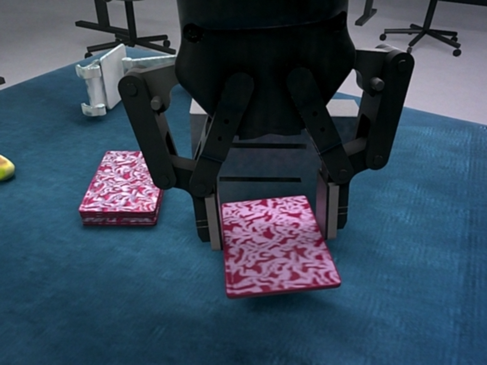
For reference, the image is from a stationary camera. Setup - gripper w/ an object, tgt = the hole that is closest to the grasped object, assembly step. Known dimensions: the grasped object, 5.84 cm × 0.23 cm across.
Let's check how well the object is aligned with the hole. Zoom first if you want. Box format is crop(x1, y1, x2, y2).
crop(150, 150, 350, 350)
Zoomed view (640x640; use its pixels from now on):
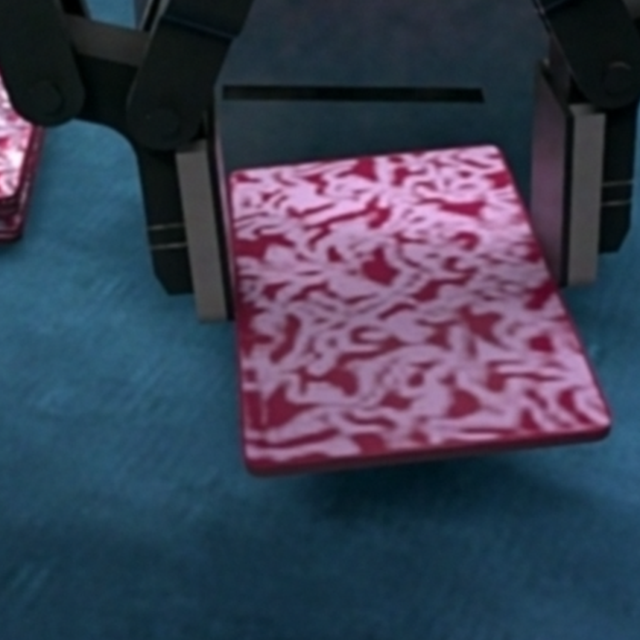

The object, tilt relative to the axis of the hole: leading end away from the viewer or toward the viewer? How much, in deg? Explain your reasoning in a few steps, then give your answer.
If it were straight, the object would be seen about 39° from end-on
It's seen about 32° from end-on
Its tail end leans 39 - 32 = 7° toward the viewer, so its leading end points away from the viewer
Answer: Away, 7°

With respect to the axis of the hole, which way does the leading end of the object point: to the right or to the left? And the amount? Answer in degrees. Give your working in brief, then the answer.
Leading end at [363, 161]
50 mm back along its center line: [396, 303]
If it were straight, that would be at [380, 331]
The difference has a component of 18.1 px to the right
At about 5.48 px/mm, that's 18.1 / 5.48 = 3.3 mm
Its tail end leans asin(3.3 / 50) = 4° that way, so its leading end points to the left
Answer: Left, 4°

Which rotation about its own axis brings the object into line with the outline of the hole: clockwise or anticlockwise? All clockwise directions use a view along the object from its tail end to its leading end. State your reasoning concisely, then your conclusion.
Across its leading end, its midline runs from [231, 175] to [494, 148]
Matched to the hole, that would run from [231, 164] to [493, 159]
So it's rolled about 5° anticlockwise
Answer: Clockwise

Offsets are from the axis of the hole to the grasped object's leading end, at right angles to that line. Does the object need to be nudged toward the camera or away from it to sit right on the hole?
Toward it

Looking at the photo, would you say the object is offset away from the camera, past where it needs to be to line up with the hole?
Yes

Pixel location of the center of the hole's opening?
[354, 94]

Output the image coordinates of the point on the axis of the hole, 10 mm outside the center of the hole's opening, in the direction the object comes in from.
[357, 120]

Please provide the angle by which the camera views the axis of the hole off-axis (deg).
36°

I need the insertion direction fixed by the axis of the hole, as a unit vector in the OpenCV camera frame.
[-0.02, -0.58, 0.81]

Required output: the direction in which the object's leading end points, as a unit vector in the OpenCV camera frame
[-0.07, -0.47, 0.88]

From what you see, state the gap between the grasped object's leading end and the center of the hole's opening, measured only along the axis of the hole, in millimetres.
21.3 mm

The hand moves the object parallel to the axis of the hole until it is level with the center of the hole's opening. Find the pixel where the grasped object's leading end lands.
[357, 104]
